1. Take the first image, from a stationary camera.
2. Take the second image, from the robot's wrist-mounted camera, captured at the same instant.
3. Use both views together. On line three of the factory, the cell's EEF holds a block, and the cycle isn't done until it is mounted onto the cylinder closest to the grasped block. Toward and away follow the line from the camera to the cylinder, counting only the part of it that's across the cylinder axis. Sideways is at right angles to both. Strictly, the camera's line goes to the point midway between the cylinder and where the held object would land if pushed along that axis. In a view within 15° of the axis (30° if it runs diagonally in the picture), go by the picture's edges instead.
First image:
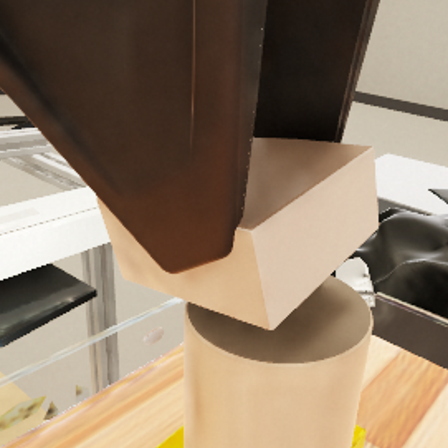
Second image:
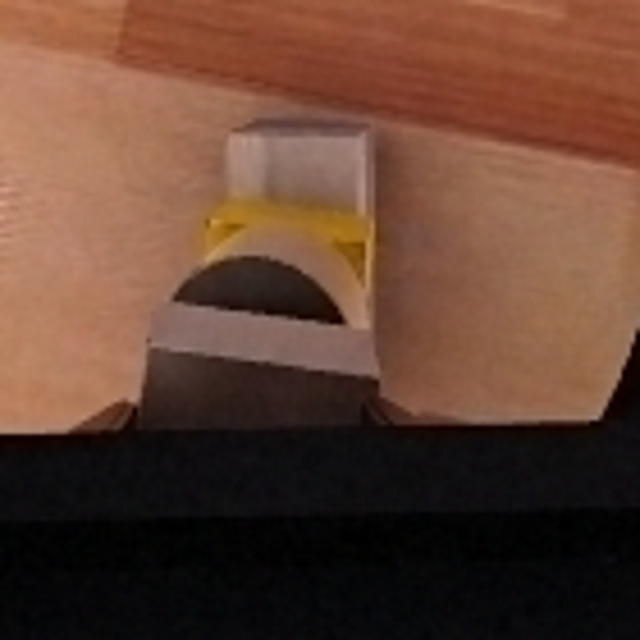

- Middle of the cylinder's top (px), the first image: (281, 304)
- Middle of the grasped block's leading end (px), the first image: (256, 253)
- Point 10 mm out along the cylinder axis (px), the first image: (286, 249)
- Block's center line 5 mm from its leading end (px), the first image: (251, 225)
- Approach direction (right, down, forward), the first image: [-0.11, 0.91, 0.39]
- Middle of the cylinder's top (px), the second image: (252, 366)
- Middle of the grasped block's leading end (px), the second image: (247, 422)
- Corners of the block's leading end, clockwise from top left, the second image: (155, 298), (369, 328), (340, 547), (123, 518)
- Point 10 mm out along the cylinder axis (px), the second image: (241, 386)
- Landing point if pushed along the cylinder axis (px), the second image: (255, 404)
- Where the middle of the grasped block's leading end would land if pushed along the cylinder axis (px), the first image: (253, 297)
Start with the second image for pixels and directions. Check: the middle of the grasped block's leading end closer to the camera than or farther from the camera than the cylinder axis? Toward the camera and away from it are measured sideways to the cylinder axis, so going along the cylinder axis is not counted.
Farther
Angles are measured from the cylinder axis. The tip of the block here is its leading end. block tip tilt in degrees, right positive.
-13
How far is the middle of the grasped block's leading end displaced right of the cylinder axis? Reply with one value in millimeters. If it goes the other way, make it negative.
3
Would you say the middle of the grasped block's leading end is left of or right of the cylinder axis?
Right
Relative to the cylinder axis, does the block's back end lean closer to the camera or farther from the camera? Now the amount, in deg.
4 degrees farther
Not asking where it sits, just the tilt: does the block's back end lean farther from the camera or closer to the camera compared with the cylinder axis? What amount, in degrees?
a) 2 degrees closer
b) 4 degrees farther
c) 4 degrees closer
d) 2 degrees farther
b
